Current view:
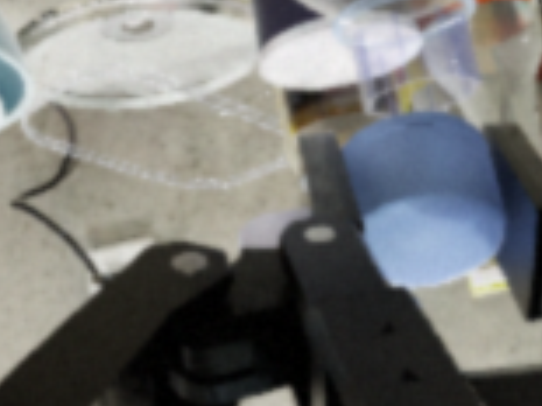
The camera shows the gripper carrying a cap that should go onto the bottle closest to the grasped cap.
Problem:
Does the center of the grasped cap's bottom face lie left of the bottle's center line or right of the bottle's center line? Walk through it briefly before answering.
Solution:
Leading end at (411, 165), bottle at (422, 97)
Gap along the axis ≈ 14.9 mm
Pushed straight on, it lands at (396, 92)
Its miss has a component of 24.3 px left
Scale that way ≈ 5.03 px/mm
Offset = 24.3 / 5.03 = 4.8 mm
Answer: left

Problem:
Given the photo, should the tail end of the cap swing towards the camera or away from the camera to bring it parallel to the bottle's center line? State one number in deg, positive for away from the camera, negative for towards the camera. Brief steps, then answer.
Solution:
If it were straight, the cap would be seen about 77° from end-on
It's seen about 50° from end-on
Its tail end leans 77 - 50 = 27° towards the camera, so its leading end points away from the camera
Answer: 27

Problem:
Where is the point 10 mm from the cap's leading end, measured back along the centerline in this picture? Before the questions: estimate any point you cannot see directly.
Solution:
(419, 207)

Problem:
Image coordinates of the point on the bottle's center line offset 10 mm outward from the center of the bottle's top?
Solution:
(432, 144)

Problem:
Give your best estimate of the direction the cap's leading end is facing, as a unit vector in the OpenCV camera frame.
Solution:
[-0.04, -0.69, 0.72]

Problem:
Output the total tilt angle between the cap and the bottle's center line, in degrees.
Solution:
26
